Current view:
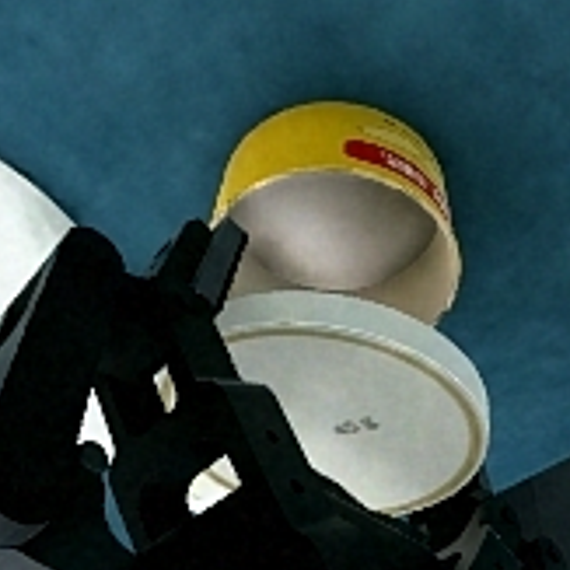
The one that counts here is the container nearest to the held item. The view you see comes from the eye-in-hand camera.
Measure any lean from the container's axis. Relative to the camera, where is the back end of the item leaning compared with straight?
Away from the camera
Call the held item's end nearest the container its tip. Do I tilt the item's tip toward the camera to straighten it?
No.
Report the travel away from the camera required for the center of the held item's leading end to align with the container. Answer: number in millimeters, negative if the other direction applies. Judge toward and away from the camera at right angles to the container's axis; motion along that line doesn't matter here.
-1.4
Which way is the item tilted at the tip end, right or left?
Right
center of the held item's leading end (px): [322, 408]
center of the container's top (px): [329, 278]
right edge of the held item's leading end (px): [484, 426]
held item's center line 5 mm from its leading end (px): [319, 426]
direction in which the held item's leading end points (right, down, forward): [0.11, -0.58, 0.80]
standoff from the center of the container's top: 44.6 mm
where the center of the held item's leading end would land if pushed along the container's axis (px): [328, 281]
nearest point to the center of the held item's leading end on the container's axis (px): [323, 405]
